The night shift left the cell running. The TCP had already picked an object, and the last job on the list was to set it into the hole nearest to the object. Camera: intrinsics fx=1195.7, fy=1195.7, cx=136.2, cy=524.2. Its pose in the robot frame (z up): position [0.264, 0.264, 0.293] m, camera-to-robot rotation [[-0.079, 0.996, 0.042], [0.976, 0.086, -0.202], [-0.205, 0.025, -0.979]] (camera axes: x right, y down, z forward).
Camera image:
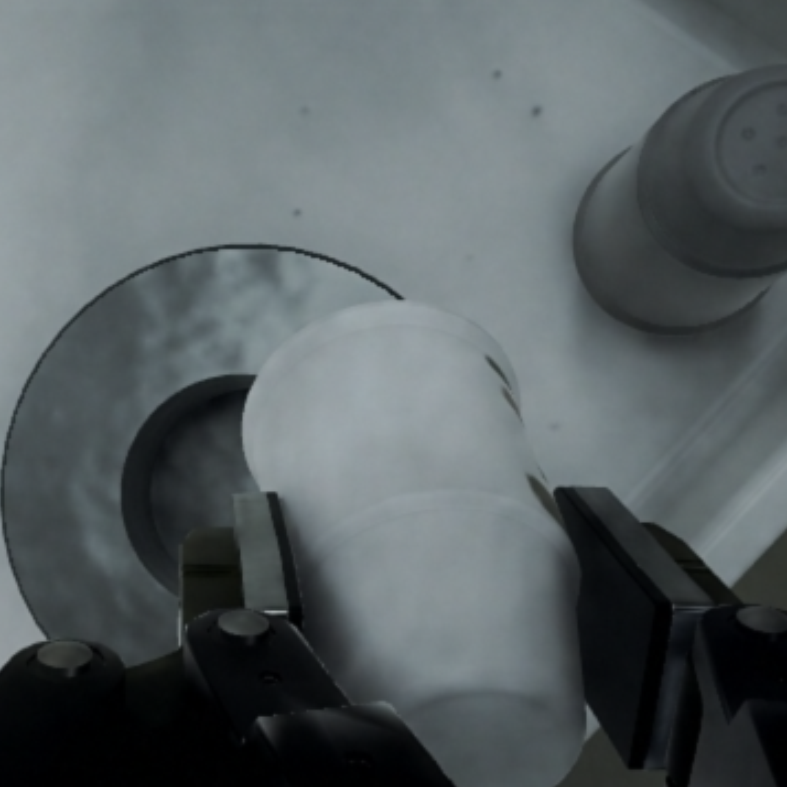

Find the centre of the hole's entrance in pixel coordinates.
(237, 494)
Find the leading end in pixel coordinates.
(378, 420)
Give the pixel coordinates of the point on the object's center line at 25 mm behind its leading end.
(404, 517)
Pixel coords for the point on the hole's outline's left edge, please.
(120, 494)
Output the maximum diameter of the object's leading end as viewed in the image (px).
279
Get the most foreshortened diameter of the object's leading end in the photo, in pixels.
223
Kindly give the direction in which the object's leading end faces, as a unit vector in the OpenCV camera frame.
[0.01, -0.62, 0.78]
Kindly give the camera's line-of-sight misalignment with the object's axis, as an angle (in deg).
35
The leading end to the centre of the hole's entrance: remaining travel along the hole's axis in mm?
Hard to tell from nearly end-on: probably 31 to 55 mm. A look from the side would settle it.
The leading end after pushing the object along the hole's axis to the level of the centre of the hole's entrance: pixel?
(379, 432)
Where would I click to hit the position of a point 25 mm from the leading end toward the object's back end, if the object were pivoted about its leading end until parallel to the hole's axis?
(376, 409)
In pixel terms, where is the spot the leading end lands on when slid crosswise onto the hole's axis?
(208, 494)
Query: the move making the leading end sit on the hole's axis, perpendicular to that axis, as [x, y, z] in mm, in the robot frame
[14.0, -26.1, 0.0]
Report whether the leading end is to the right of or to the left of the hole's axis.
right
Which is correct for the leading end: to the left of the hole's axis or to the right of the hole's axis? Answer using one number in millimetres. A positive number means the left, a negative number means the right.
-27.1
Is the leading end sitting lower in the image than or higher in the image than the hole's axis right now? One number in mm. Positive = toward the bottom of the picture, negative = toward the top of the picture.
-11.8
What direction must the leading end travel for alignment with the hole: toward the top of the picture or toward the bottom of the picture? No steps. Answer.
down
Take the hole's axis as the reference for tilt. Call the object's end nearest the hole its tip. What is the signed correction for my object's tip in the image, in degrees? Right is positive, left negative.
9°
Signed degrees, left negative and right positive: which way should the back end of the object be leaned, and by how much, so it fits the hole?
-9°
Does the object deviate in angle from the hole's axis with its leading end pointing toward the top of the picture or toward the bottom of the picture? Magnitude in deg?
37 degrees up
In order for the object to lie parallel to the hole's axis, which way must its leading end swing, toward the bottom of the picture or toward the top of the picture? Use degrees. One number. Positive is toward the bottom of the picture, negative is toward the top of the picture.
37
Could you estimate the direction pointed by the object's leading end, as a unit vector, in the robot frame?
[-0.59, -0.20, -0.78]
